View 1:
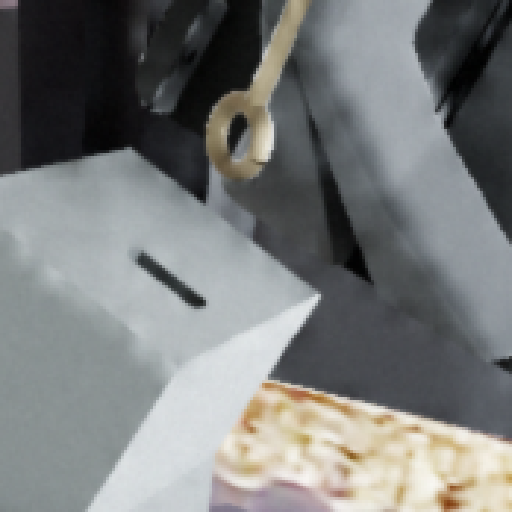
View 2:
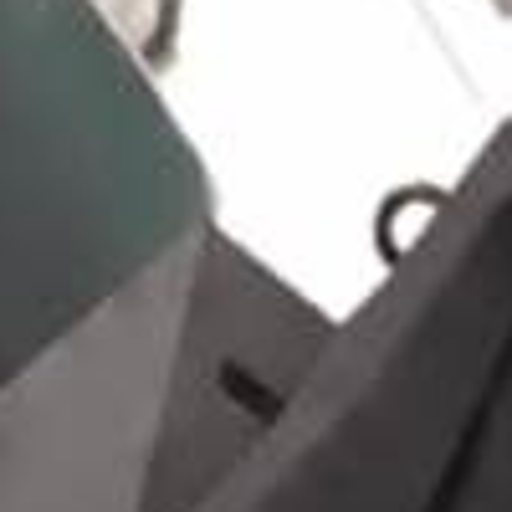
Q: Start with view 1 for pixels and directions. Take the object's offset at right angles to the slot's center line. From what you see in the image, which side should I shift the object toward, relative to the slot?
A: The right
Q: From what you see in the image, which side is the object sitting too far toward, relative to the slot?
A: The left
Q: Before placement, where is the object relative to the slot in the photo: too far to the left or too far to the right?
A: It's too far to the left.
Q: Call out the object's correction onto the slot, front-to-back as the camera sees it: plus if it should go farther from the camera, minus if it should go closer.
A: +4.4 mm
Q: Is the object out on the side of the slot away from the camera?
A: No
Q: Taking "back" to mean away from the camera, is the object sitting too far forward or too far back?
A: too far forward
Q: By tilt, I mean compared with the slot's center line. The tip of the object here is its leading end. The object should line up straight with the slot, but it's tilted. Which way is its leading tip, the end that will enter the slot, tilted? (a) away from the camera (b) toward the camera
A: a
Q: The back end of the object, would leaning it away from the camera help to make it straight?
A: Yes
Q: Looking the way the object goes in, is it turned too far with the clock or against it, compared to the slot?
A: With it
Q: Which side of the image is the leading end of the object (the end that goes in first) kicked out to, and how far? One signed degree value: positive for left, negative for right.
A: -6°
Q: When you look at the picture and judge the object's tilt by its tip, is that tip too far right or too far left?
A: The tip is too far right.
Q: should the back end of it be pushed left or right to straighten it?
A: right
